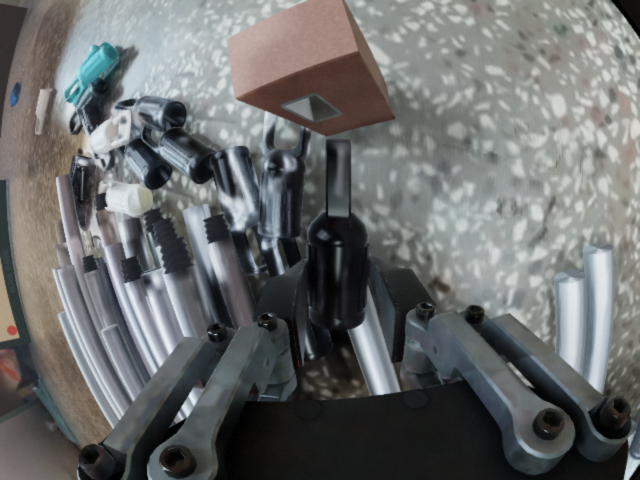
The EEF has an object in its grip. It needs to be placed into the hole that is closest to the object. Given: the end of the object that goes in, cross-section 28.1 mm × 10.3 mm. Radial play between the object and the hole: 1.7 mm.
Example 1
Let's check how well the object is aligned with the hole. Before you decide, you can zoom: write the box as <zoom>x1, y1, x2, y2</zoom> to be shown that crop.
<zoom>220, 70, 610, 460</zoom>
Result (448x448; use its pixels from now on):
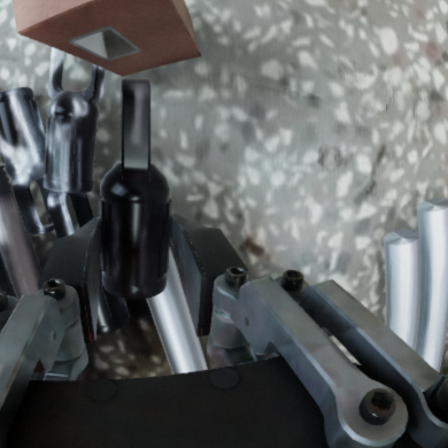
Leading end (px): (135, 81)
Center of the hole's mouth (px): (108, 46)
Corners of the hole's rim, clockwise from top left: (72, 42), (109, 29), (137, 50), (107, 59)
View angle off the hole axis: 71 degrees
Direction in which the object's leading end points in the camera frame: [0.02, -0.98, -0.22]
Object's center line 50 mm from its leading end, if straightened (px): (161, 211)
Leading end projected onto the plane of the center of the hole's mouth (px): (126, 43)
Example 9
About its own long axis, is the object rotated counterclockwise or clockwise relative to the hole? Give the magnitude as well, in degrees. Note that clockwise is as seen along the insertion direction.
Clockwise, 18 degrees
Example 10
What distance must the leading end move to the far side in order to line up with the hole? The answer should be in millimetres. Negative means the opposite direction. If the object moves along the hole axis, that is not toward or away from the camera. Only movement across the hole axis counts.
-1.9
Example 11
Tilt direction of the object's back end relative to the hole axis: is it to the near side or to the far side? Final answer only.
Far side
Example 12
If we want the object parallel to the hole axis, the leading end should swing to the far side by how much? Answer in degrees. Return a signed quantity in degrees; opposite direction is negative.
5
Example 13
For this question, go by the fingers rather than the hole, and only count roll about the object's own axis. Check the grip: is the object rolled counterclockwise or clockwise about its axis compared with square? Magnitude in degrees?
Counterclockwise, 2 degrees
